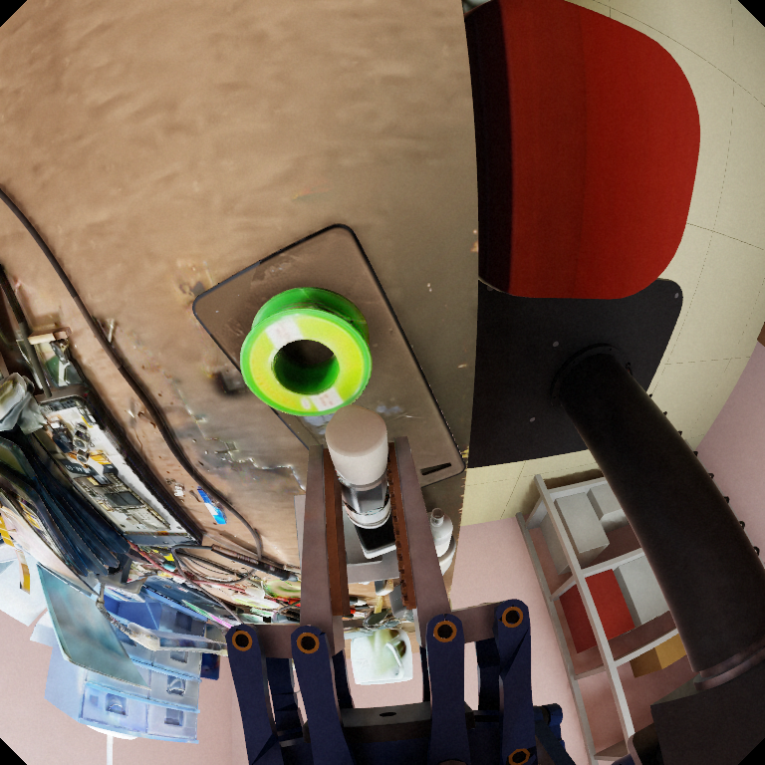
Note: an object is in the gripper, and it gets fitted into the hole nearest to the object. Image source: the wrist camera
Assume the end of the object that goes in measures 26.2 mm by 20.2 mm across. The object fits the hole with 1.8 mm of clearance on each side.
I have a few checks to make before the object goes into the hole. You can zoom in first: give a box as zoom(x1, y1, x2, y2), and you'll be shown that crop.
zoom(240, 390, 490, 640)
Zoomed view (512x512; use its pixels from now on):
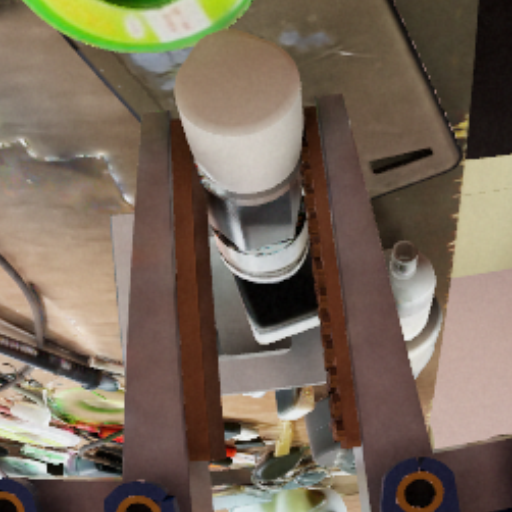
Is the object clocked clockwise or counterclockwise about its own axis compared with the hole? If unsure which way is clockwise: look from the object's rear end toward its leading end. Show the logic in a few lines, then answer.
Across its leading end, its midline runs from (240, 297) to (315, 272)
Matched to the hole, that would run from (238, 289) to (318, 279)
So it's rolled about 13° counterclockwise
So: counterclockwise
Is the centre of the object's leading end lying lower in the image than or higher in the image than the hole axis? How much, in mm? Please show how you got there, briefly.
Leading end at (278, 285), hole at (239, 296)
Gap along the axis ≈ 6.9 mm
Pushed straight in, it lands at (279, 286)
Its miss has a component of 10.0 px up in the image
Scale that way ≈ 4.18 px/mm
Offset = 10.0 / 4.18 = 2.4 mm
So: higher, 2.4 mm
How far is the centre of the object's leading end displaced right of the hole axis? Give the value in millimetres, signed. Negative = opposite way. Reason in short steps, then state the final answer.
Leading end at (278, 285), hole at (239, 296)
Gap along the axis ≈ 6.9 mm
Pushed straight in, it lands at (279, 286)
Its miss has a component of 40.1 px right
Scale that way ≈ 4.3 px/mm
Offset = 40.1 / 4.3 = 9.3 mm
So: 9.3
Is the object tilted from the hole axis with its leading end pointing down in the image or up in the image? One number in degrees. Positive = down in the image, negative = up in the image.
17
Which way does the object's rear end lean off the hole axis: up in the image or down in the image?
up
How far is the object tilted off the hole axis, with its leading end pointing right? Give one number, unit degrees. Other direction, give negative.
1
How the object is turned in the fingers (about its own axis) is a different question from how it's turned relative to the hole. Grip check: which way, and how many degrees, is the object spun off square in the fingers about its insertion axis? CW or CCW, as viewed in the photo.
CCW 14°
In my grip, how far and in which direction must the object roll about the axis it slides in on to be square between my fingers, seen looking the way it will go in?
14° clockwise
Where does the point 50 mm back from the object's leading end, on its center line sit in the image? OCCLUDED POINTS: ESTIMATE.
(261, 180)
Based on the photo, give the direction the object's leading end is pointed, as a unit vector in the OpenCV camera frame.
[0.04, 0.69, 0.72]
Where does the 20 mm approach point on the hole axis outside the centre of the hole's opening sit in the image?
(230, 292)
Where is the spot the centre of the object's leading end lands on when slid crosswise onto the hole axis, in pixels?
(236, 295)
